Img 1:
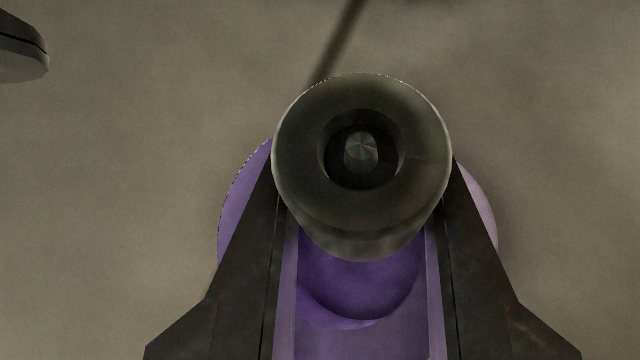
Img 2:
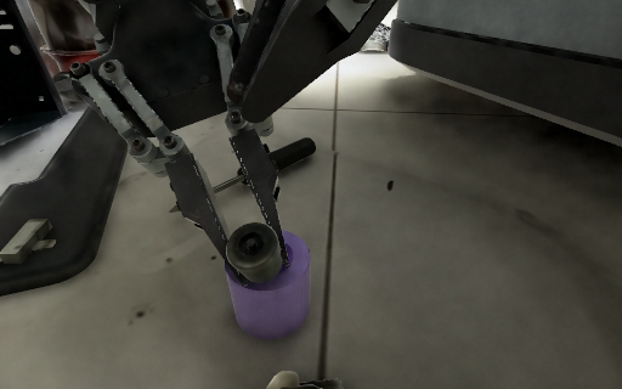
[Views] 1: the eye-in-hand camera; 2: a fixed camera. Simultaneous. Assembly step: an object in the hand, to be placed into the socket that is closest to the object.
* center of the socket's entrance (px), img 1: (340, 246)
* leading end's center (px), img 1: (361, 200)
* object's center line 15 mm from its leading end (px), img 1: (360, 161)
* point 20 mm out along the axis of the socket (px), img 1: (292, 248)
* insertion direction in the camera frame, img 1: [0.30, 0.07, 0.95]
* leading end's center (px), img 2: (262, 263)
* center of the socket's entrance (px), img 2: (268, 256)
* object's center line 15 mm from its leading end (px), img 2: (253, 248)
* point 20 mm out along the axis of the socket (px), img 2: (264, 222)
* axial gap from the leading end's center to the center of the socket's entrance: 3 mm
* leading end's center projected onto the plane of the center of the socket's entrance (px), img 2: (263, 268)
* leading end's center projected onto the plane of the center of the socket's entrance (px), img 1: (366, 201)
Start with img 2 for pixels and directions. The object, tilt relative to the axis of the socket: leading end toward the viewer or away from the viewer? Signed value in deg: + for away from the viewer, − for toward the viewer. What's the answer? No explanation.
+17.6
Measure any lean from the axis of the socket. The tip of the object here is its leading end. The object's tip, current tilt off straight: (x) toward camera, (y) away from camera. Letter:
y
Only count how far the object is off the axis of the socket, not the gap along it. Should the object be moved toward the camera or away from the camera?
away from the camera
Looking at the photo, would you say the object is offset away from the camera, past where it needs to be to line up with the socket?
No
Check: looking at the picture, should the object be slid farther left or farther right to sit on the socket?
Farther right
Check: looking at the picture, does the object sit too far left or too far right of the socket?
Too far left
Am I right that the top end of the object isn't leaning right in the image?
Yes
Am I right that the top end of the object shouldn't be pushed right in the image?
No
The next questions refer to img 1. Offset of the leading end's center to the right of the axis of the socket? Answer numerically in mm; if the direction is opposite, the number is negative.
+4
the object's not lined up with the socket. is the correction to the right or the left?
to the left
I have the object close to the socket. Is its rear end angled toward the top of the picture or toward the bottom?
Top
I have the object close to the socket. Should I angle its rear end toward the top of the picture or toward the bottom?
Bottom
